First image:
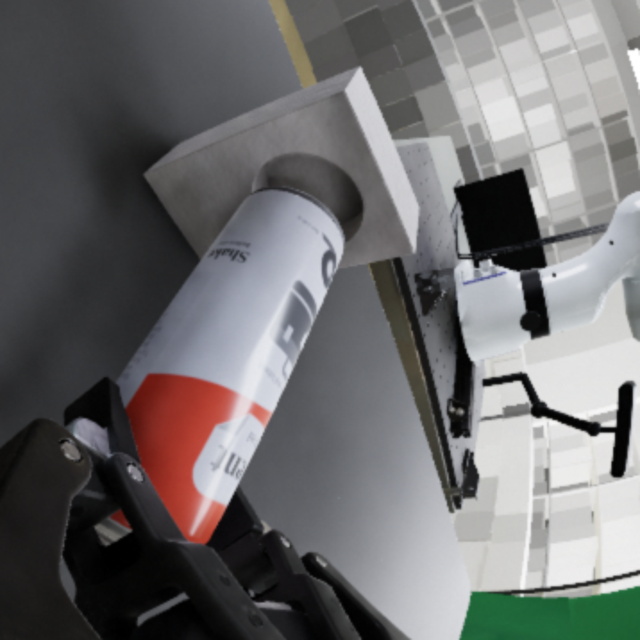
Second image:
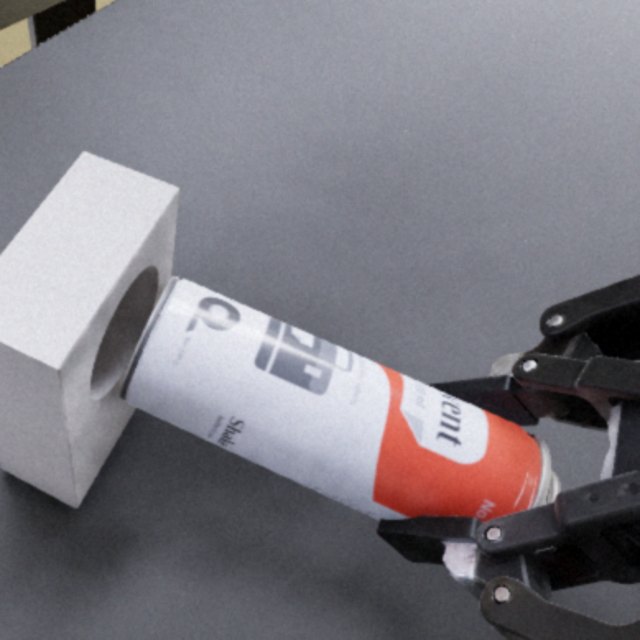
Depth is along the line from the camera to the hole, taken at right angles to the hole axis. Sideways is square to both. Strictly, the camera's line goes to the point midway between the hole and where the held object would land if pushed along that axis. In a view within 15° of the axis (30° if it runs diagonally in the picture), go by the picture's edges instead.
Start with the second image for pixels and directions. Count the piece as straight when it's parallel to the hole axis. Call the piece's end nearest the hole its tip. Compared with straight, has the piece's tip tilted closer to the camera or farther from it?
Closer to the camera.
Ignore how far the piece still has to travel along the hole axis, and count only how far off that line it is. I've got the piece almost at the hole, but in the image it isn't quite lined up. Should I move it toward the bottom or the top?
bottom
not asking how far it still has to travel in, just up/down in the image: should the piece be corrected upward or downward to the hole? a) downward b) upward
a
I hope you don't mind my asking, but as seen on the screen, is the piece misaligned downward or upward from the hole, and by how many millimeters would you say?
Upward, 2.0 mm
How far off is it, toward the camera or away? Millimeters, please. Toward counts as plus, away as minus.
-12.2 mm
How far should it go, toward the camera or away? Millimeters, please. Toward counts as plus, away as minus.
+12.2 mm
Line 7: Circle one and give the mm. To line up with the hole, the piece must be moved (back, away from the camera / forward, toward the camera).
Forward, toward the camera, 12.2 mm
